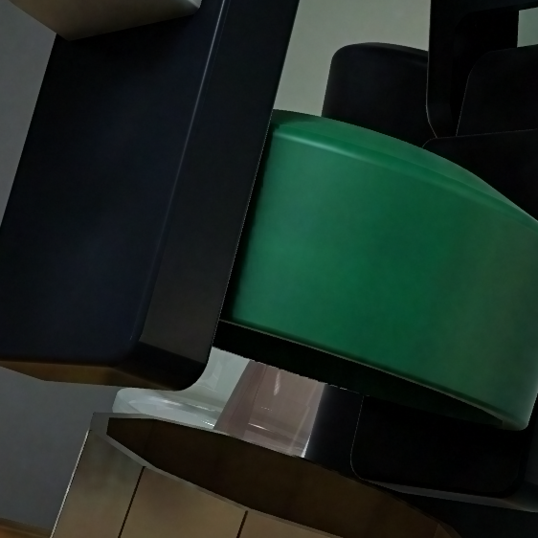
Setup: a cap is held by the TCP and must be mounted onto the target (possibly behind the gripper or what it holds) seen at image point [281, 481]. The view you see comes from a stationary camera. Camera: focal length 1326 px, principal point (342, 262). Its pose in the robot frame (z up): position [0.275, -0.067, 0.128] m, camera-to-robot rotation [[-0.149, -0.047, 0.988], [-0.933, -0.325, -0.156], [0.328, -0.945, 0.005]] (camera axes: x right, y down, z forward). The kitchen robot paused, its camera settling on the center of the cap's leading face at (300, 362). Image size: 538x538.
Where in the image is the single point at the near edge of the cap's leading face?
(303, 343)
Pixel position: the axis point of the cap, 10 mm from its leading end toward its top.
(334, 254)
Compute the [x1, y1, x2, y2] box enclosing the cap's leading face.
[76, 287, 526, 432]
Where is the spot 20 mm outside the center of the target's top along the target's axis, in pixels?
(357, 263)
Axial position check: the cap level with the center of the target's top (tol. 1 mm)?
no
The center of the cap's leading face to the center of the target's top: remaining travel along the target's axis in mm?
10 mm
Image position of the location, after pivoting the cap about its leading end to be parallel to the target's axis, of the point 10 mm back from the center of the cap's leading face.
(338, 254)
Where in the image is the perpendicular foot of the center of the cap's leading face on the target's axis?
(320, 369)
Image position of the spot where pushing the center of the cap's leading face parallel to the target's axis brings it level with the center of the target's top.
(262, 472)
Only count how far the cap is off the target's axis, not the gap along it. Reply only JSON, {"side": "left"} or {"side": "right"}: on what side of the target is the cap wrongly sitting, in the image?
{"side": "left"}
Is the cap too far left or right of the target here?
left
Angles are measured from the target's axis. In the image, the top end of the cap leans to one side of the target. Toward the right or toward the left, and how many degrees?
Toward the left, 2°
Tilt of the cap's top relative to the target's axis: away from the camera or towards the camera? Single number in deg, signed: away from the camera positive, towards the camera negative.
8
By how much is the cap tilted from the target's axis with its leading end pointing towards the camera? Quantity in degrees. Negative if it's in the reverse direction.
8
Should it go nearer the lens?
Yes
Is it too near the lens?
No
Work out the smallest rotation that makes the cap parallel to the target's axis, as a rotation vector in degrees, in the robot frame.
[0, -8, 0]
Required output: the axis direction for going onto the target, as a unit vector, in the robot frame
[0.00, 0.00, -1.00]
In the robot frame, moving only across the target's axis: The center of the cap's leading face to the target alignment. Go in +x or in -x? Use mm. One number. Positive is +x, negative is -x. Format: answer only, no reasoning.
-1
